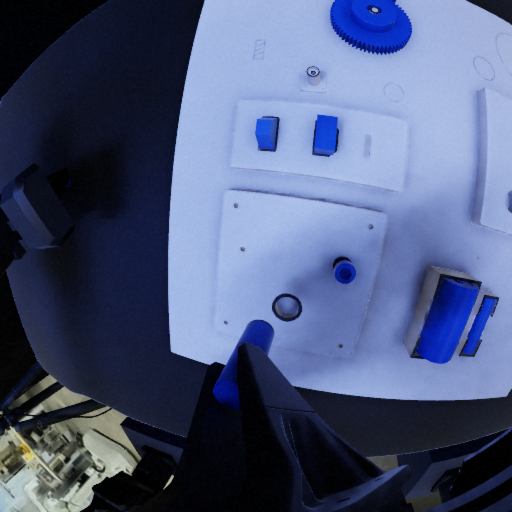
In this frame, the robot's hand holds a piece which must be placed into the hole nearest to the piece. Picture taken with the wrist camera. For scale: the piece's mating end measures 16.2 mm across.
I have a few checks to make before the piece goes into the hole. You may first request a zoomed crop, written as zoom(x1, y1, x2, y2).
zoom(180, 270, 340, 430)
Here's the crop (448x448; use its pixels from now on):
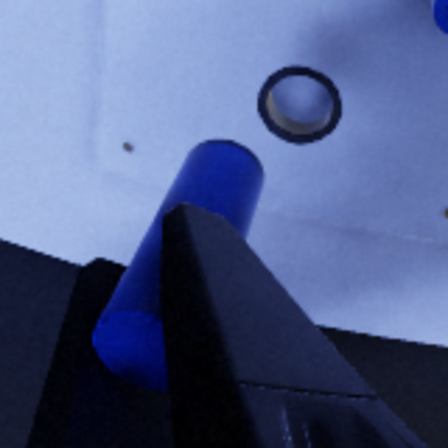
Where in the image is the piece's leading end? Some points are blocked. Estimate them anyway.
x=224, y=173
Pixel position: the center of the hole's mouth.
x=299, y=106
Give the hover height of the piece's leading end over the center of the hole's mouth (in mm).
46.5 mm
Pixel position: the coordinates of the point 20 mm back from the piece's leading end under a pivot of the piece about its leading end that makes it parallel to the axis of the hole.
x=197, y=230
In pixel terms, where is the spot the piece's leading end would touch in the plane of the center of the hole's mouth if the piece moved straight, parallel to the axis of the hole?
x=265, y=81
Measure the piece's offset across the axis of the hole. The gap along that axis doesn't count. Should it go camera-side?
No.
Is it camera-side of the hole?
Yes.
